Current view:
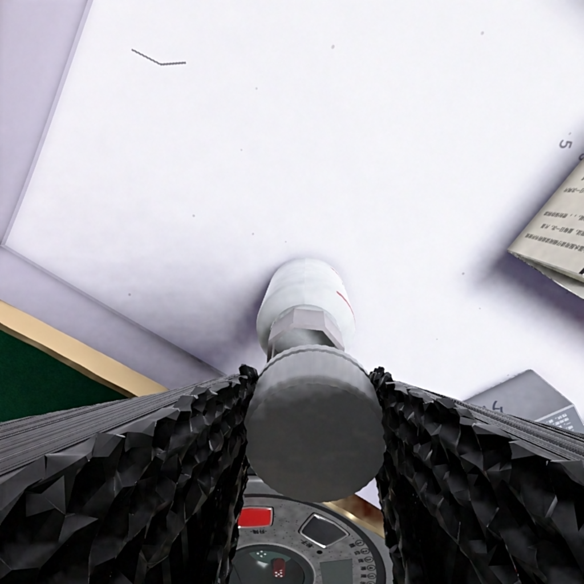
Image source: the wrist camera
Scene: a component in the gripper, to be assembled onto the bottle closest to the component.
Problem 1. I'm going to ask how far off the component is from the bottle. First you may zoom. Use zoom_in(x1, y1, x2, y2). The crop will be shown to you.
zoom_in(170, 250, 390, 470)
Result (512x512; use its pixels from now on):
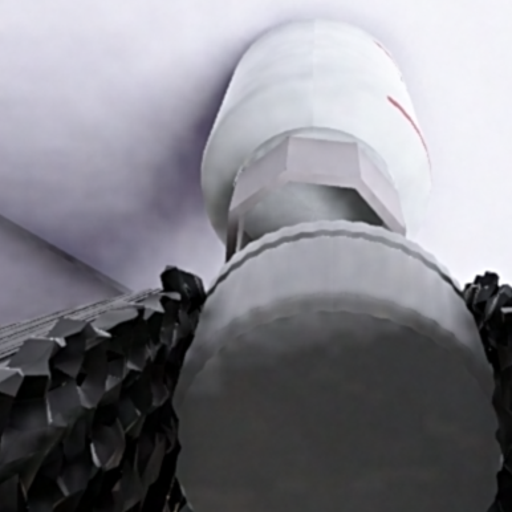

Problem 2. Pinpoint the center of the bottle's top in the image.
(313, 253)

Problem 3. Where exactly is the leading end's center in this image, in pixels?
(334, 350)

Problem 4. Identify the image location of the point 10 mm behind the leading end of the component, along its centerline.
(334, 414)

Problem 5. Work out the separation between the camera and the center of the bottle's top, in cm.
9.5 cm

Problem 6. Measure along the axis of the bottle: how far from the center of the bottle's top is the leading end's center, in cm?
1.9 cm

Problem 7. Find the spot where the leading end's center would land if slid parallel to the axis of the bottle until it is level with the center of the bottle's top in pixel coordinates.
(332, 252)

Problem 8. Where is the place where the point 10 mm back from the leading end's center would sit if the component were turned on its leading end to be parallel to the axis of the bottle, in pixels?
(336, 423)

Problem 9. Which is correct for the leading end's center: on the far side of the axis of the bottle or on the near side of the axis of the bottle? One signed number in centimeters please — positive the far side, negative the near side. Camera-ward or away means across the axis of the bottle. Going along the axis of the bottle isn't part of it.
0.0

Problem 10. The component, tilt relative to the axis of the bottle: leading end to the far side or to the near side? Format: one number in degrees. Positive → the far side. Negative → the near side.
6

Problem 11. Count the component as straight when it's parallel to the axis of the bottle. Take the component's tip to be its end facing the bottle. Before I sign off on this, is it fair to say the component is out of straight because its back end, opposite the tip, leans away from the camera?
No

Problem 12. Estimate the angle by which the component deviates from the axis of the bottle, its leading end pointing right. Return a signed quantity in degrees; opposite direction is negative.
1

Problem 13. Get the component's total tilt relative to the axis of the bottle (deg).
6
